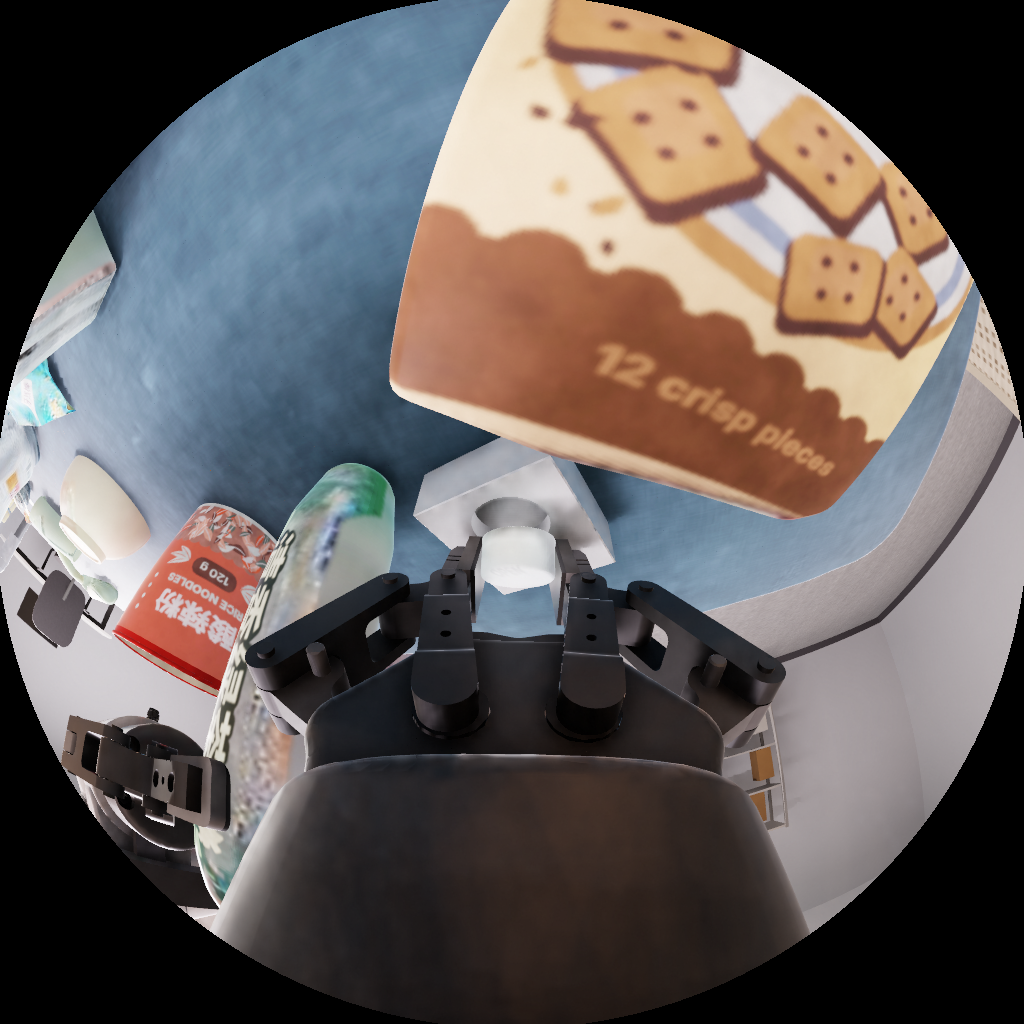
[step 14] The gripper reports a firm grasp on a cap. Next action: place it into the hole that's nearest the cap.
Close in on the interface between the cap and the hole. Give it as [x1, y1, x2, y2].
[440, 450, 620, 630]
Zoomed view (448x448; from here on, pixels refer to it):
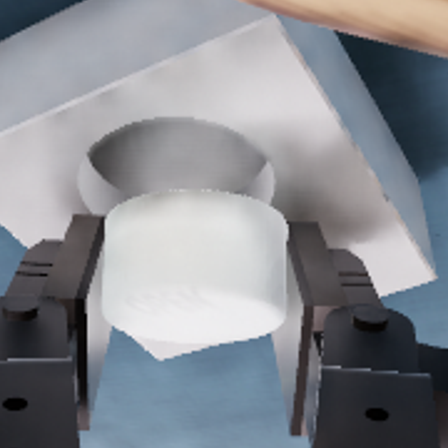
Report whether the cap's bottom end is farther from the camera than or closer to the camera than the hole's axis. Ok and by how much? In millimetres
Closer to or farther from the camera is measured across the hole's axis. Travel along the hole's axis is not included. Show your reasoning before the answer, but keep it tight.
Leading end at (196, 227), hole at (176, 187)
Gap along the axis ≈ 6.3 mm
Pushed straight in, it lands at (196, 198)
Its miss has a component of 11.1 px farther from the camera
Scale that way ≈ 3.78 px/mm
Offset = 11.1 / 3.78 = 2.9 mm
Final answer: Farther, 2.9 mm
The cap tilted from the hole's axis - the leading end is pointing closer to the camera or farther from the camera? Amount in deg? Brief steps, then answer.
If it were straight, the cap would be seen about 52° from end-on
It's seen about 68° from end-on
Its back end leans 68 - 52 = 16° farther from the camera, so its leading end points closer to the camera
Final answer: Closer, 16°
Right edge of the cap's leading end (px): (286, 229)
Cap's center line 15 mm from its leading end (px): (193, 312)
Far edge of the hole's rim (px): (175, 246)
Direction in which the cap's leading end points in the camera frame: [0.03, -0.89, 0.45]
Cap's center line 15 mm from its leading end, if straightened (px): (195, 301)
